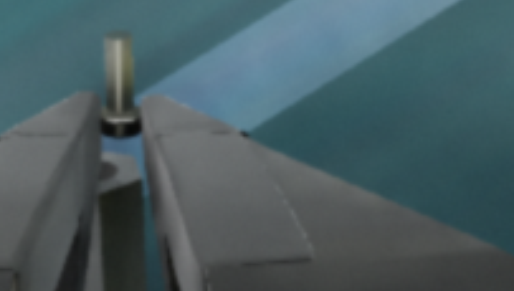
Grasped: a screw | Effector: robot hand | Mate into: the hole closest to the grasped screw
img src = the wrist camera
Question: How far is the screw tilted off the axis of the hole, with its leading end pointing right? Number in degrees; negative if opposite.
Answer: -1
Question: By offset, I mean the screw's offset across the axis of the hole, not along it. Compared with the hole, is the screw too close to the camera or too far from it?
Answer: Too close
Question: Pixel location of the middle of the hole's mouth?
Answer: [93, 170]
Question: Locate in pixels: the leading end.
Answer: [121, 130]
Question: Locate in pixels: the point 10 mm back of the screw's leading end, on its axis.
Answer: [119, 65]
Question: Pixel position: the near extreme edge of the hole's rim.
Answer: [93, 181]
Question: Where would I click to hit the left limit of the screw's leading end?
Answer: [98, 130]
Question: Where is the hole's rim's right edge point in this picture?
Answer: [118, 169]
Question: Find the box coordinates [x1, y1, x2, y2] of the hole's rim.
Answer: [68, 160, 118, 181]
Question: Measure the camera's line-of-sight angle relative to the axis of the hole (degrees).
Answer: 64
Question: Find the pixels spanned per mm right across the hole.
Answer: 6.5
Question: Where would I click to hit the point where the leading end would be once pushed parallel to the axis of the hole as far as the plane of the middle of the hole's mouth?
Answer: [124, 194]
